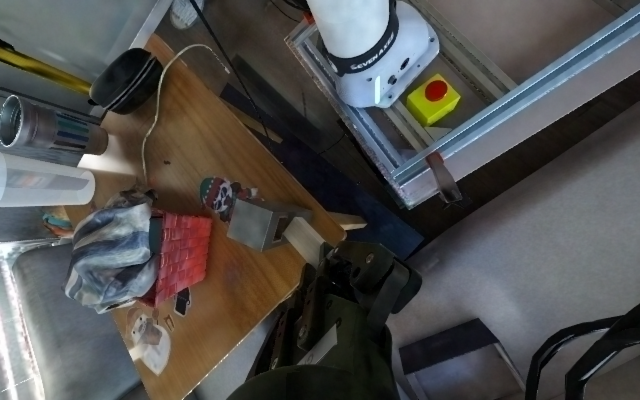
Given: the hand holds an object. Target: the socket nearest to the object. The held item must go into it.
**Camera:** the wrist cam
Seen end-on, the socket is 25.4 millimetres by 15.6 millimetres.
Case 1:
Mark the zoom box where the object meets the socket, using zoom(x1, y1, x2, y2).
zoom(260, 180, 360, 280)
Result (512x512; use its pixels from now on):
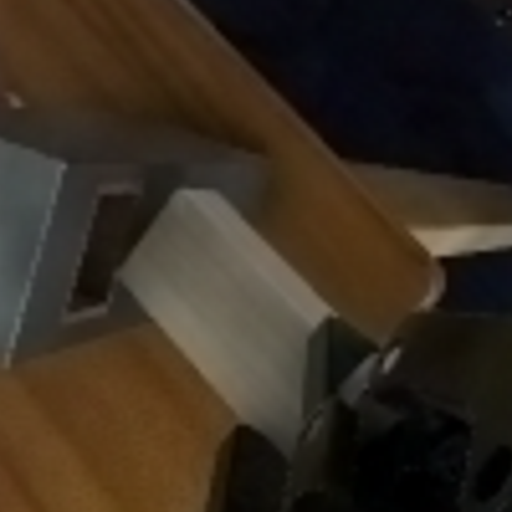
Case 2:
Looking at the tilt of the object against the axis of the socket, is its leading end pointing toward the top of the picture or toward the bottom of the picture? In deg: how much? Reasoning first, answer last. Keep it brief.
Leading end at (165, 231)
30 mm back along its center line: (254, 327)
If it were straight, that would be at (288, 277)
The difference has a component of 58.2 px toward the bottom of the picture
At about 4.91 px/mm, that's 58.2 / 4.91 = 11.9 mm
Its rear end leans asin(11.9 / 30) = 23° that way, so its leading end points toward the top of the picture
Answer: 23° up
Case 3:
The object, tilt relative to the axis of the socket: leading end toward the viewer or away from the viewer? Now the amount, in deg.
4° away
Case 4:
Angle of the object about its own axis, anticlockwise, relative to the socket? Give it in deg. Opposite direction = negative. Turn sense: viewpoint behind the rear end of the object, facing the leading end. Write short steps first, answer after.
Across its leading end, its midline runs from (135, 273) to (197, 188)
Matched to the socket, that would run from (134, 273) to (197, 188)
So it's rolled about 0°
Answer: 0
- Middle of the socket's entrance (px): (103, 251)
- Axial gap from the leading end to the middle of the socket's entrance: 6.2 mm
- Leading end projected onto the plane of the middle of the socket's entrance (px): (141, 222)
